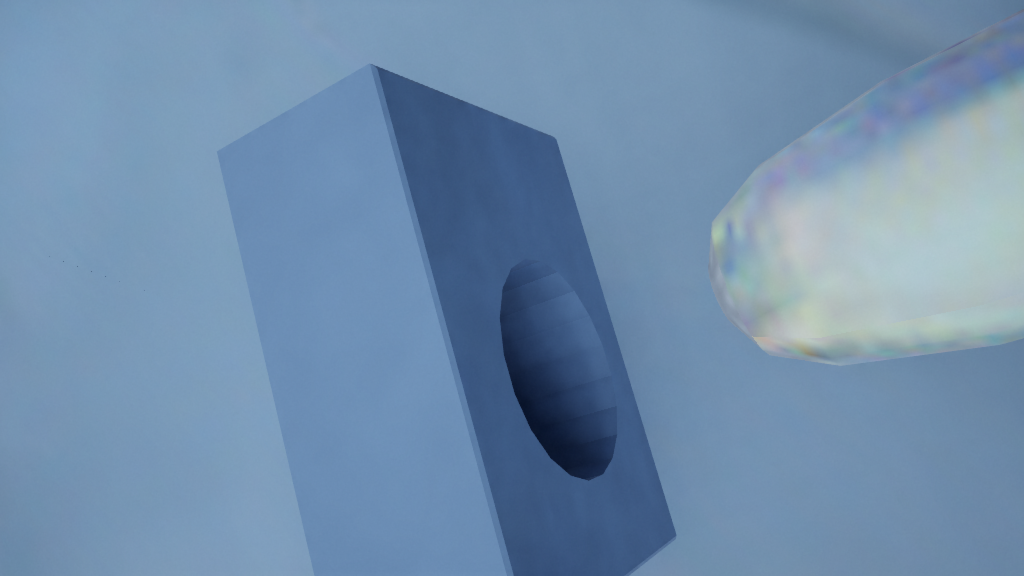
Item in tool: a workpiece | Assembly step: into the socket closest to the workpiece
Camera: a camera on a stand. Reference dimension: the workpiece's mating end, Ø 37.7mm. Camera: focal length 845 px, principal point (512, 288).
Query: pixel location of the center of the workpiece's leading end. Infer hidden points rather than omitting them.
(723, 294)
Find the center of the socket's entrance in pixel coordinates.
(563, 366)
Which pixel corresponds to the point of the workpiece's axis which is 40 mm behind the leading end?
(971, 195)
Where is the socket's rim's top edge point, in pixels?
(528, 258)
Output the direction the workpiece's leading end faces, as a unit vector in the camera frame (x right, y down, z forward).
[-0.82, 0.37, 0.44]
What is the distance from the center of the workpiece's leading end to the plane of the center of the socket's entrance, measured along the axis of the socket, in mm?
27.1 mm
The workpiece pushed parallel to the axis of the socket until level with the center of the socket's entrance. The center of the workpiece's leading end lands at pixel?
(584, 340)
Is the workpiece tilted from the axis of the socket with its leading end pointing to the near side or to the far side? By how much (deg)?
0°
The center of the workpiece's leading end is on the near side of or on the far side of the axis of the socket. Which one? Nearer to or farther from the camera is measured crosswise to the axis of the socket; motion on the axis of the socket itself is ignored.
far side
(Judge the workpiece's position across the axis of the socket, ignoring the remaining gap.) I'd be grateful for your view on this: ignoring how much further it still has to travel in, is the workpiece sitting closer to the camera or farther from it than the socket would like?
farther
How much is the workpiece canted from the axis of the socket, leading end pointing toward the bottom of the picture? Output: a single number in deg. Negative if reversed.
3
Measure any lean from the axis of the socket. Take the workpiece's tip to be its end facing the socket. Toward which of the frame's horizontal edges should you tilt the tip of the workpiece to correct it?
Toward the top edge
